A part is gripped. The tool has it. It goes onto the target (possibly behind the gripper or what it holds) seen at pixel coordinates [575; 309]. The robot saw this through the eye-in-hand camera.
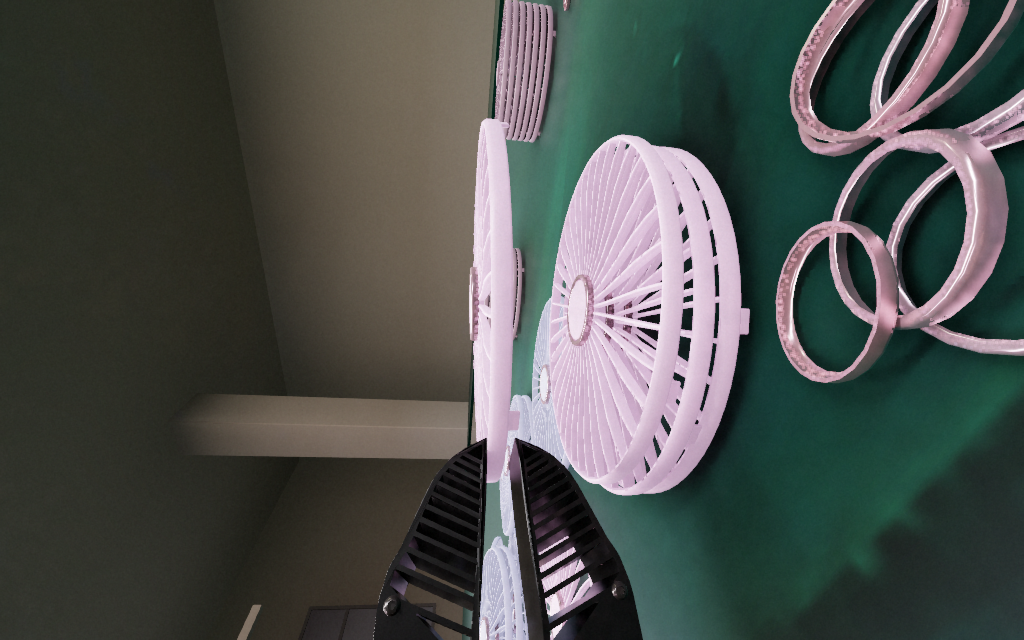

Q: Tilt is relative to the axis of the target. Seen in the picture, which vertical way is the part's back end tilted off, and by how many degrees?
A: Down, 3°
